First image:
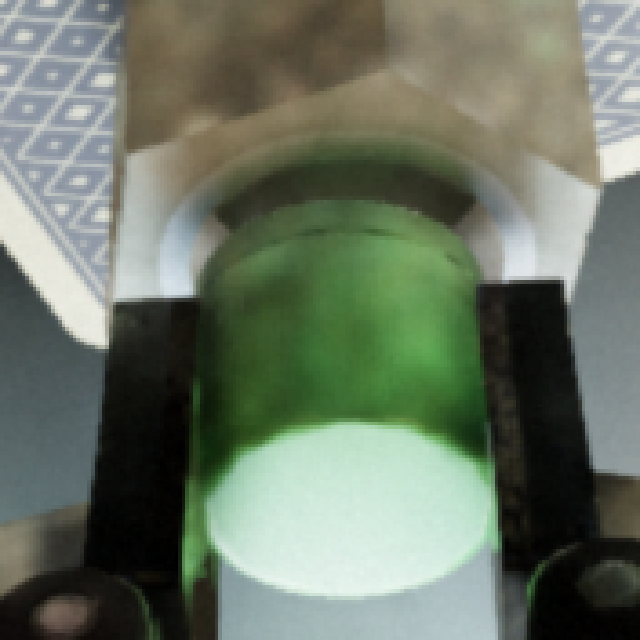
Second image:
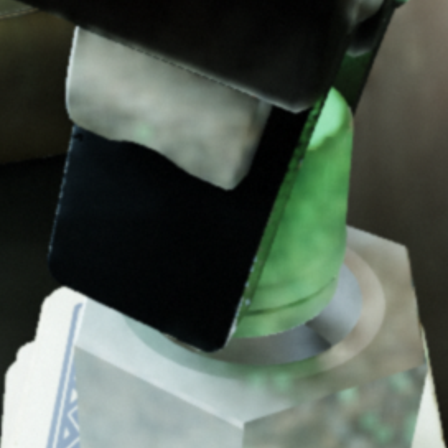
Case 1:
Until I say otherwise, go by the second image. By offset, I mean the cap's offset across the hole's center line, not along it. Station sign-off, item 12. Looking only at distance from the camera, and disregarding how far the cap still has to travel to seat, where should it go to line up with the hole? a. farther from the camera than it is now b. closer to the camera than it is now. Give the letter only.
b

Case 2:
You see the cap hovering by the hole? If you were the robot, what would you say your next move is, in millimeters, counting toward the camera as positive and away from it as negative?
+1.5 mm

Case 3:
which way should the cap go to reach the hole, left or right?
right

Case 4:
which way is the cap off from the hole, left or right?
left

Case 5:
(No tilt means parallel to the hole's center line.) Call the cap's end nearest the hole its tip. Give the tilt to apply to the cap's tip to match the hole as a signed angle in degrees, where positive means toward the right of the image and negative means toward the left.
-2°
